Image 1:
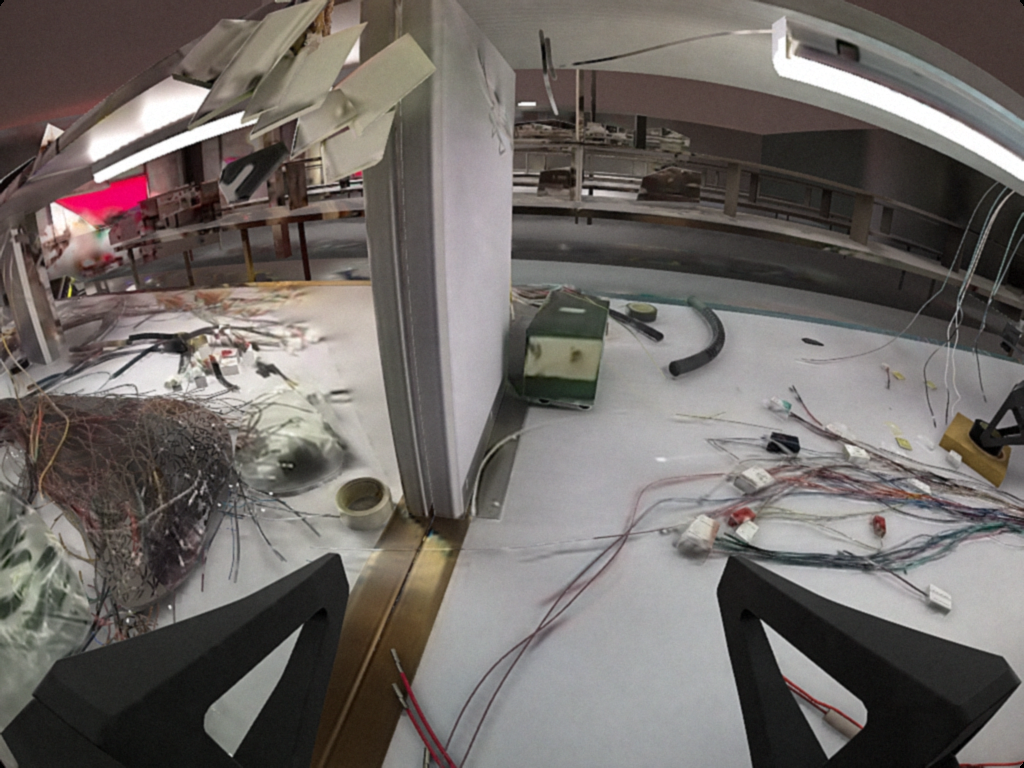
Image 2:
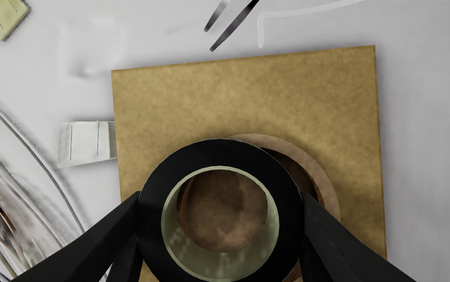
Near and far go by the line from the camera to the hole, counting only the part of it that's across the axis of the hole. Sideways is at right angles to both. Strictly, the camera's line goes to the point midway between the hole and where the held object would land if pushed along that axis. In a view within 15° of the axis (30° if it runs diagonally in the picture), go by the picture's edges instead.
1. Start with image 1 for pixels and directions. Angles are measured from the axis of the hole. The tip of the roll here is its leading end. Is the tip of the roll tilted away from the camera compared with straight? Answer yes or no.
no

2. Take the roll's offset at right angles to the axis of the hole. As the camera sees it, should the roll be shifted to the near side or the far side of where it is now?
the far side
